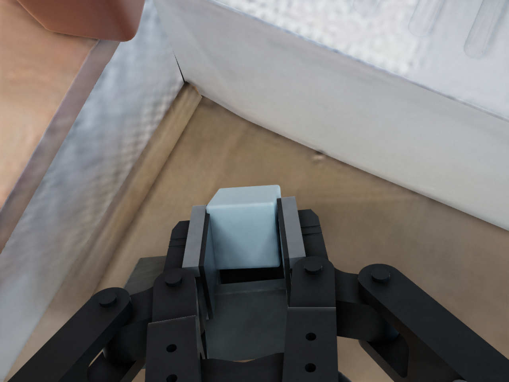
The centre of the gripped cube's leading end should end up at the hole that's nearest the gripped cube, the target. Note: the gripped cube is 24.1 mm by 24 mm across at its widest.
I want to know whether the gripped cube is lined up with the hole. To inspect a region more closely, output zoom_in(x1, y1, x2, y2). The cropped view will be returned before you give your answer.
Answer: zoom_in(200, 180, 330, 310)
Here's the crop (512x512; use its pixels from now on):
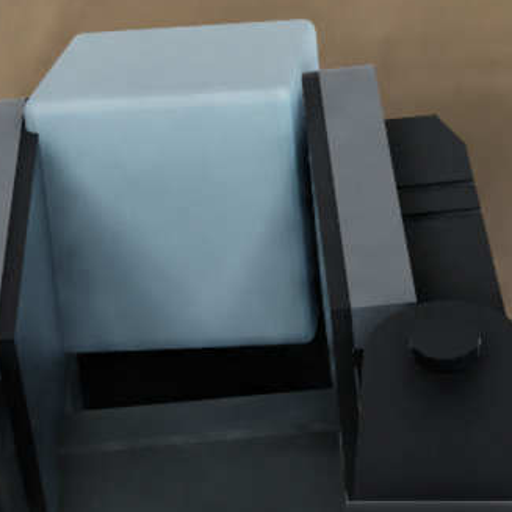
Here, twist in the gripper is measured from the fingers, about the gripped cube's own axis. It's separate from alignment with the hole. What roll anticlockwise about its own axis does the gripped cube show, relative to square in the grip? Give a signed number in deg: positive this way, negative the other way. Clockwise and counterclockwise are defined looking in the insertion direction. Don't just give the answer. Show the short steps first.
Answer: Across its leading end, its midline runs from (77, 307) to (326, 296)
Square in the fingers, that would run from (75, 312) to (327, 290)
So it's rolled about 7° clockwise
Answer: -7
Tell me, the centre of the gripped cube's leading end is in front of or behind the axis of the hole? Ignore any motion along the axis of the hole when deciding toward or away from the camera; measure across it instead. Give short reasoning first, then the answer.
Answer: Leading end at (201, 301), hole at (202, 342)
Gap along the axis ≈ 2.8 mm
Pushed straight in, it lands at (203, 328)
Its miss has a component of 13.3 px away from the viewer
Scale that way ≈ 4.03 px/mm
Offset = 13.3 / 4.03 = 3.3 mm
Answer: Behind
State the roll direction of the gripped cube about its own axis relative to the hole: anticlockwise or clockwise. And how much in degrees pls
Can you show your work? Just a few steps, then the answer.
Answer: Across its leading end, its midline runs from (77, 307) to (326, 296)
Matched to the hole, that would run from (75, 313) to (327, 289)
So it's rolled about 8° clockwise
Answer: Clockwise, 8 deg
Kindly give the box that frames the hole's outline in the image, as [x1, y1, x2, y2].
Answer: [53, 279, 351, 413]
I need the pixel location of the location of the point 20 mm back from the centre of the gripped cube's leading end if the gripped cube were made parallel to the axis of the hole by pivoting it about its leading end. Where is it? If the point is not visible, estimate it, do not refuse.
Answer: (179, 99)
